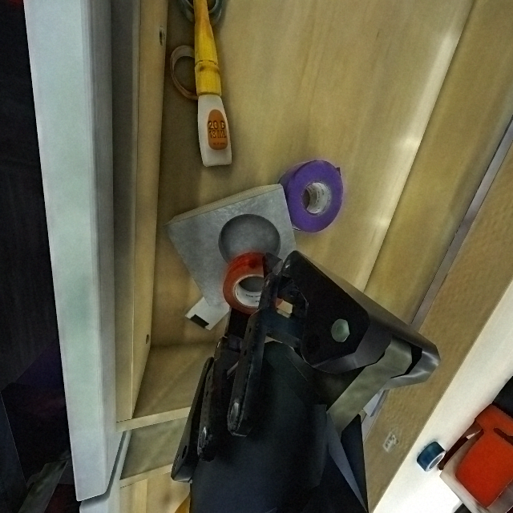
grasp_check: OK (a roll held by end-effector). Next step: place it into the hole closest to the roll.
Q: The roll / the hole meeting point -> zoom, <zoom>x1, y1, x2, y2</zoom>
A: <zoom>160, 200, 340, 380</zoom>
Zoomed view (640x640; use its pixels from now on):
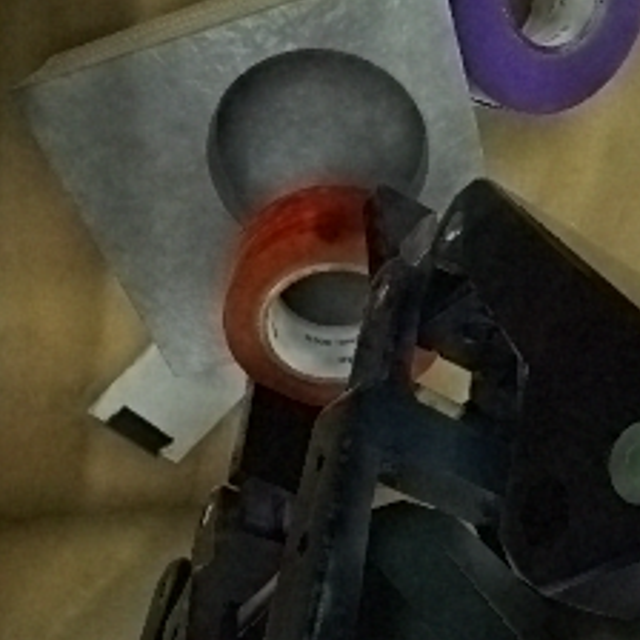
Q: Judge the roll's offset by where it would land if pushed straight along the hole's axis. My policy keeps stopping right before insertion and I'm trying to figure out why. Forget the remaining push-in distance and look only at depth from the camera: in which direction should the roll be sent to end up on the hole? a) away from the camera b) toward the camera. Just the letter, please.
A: b
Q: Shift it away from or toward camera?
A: Toward
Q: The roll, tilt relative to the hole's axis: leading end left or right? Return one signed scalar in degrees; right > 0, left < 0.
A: 0
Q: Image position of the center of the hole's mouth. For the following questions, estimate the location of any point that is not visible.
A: [317, 160]
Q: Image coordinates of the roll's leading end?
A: [336, 276]
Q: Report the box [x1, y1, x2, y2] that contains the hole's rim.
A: [206, 48, 428, 254]
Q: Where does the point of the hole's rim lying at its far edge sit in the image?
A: [312, 255]
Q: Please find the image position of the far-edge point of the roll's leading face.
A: [330, 355]
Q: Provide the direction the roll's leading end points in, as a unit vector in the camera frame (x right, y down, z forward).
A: [0.00, -0.49, 0.87]
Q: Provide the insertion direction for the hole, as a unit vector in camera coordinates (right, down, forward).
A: [0.01, -0.47, 0.88]
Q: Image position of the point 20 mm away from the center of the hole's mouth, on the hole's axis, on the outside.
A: [313, 200]
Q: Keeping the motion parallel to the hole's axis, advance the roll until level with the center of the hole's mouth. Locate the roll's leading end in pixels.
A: [336, 264]
